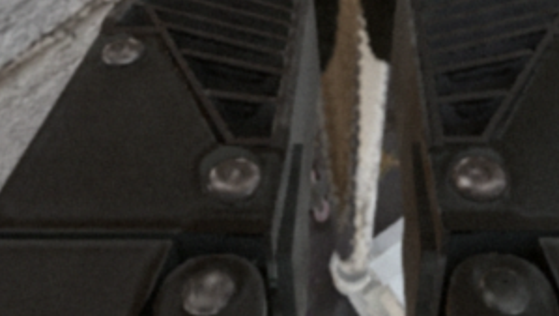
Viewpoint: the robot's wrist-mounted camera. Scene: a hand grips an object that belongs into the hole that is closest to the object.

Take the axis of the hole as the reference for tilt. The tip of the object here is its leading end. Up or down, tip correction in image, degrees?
Up 3°
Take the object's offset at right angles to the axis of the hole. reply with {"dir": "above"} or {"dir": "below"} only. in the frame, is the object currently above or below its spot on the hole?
{"dir": "above"}
